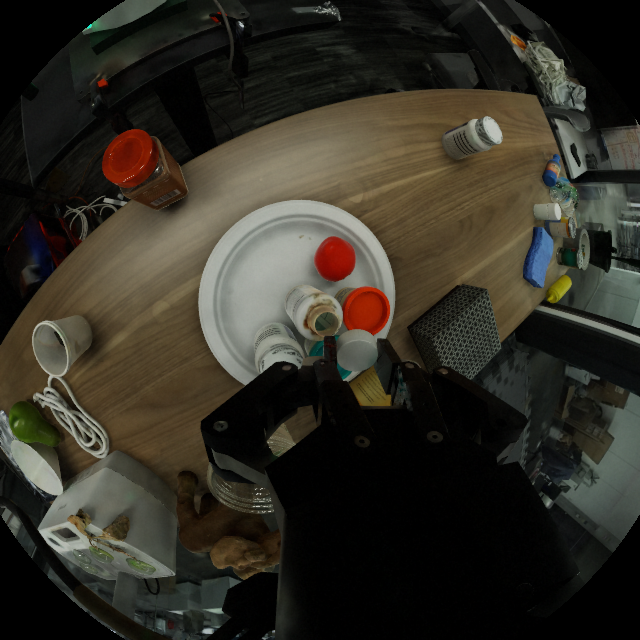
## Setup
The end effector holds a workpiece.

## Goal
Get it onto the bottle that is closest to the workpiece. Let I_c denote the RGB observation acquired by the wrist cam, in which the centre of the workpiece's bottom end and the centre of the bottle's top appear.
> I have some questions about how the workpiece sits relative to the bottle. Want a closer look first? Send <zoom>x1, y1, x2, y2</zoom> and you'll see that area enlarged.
<zoom>280, 280, 390, 390</zoom>
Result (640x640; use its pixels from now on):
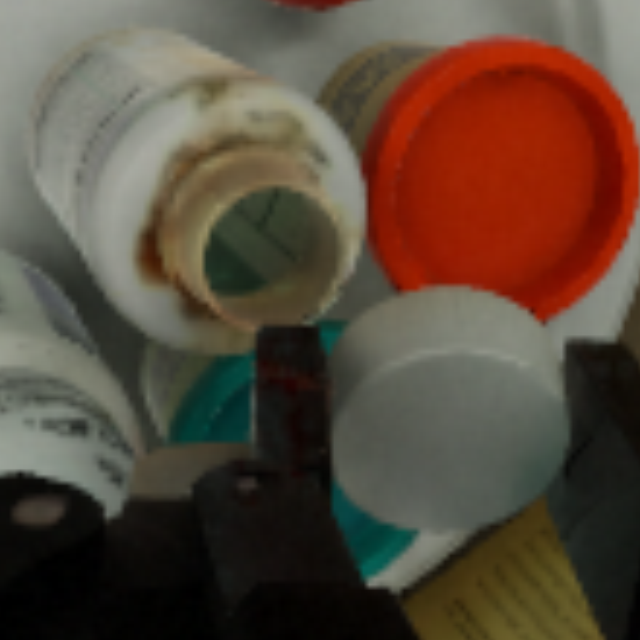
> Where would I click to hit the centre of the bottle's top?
[273, 257]
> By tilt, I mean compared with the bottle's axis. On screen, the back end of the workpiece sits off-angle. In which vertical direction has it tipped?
Down
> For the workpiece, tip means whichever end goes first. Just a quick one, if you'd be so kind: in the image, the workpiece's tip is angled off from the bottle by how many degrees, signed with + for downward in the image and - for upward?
-18°
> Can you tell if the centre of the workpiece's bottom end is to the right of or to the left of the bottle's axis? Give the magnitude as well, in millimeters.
Right, 9 mm
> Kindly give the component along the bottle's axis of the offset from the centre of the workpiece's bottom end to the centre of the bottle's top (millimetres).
37 mm
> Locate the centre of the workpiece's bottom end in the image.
[440, 382]
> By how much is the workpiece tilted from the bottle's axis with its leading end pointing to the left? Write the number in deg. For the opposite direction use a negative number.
-15
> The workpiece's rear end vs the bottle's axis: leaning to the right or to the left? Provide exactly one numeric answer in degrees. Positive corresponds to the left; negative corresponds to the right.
15
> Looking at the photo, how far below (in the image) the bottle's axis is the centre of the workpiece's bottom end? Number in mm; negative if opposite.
5
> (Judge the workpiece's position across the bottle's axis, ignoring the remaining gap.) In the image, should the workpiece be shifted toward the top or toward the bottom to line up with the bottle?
Toward the top
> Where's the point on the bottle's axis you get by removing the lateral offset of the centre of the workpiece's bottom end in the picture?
[366, 344]
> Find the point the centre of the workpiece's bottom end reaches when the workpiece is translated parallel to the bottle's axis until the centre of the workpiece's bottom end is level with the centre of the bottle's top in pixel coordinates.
[337, 291]
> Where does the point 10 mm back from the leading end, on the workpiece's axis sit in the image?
[448, 440]
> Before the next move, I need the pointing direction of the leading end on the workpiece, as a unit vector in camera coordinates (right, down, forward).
[0.02, -0.54, 0.84]
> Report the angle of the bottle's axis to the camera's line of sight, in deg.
22 degrees
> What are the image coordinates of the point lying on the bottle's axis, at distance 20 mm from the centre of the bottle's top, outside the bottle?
[319, 300]
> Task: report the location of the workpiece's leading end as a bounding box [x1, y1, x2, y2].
[320, 284, 559, 471]
